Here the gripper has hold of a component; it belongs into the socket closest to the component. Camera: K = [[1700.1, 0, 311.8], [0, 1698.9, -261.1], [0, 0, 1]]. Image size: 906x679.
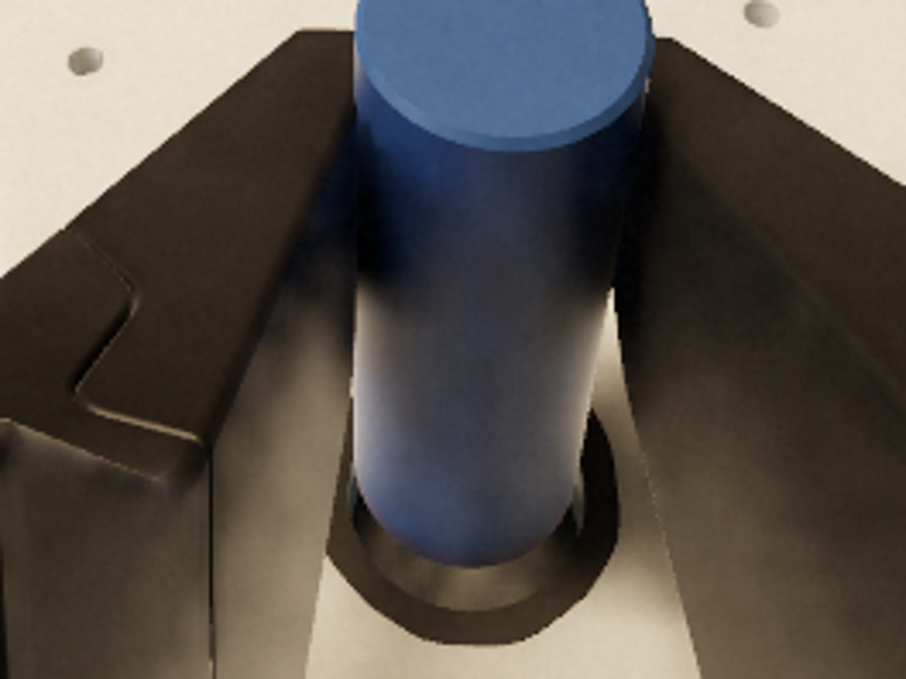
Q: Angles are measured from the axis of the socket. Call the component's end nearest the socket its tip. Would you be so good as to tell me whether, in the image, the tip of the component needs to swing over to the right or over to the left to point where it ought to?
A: It needs to swing 1.6° over to the right.

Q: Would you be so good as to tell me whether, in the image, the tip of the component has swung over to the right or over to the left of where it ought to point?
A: It has swung 1.6° over to the left.

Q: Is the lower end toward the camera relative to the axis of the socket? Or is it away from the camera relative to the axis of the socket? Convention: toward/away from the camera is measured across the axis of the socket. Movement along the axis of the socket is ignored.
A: Away

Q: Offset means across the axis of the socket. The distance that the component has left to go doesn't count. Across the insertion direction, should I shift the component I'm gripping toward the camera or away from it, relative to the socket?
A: I should shift it toward the camera.

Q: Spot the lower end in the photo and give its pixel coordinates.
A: (464, 458)

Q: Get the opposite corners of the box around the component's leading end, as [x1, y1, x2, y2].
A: [354, 355, 575, 570]

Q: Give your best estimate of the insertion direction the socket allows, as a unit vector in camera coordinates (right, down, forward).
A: [0.04, 0.76, 0.65]

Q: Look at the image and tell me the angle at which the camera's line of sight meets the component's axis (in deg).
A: 26.4

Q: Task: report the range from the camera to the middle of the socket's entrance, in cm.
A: 13.5 cm

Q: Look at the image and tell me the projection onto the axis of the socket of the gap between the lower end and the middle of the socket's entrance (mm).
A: 1.1

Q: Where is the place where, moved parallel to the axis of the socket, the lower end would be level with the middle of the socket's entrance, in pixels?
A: (464, 465)

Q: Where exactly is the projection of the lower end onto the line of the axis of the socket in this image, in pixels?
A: (466, 480)
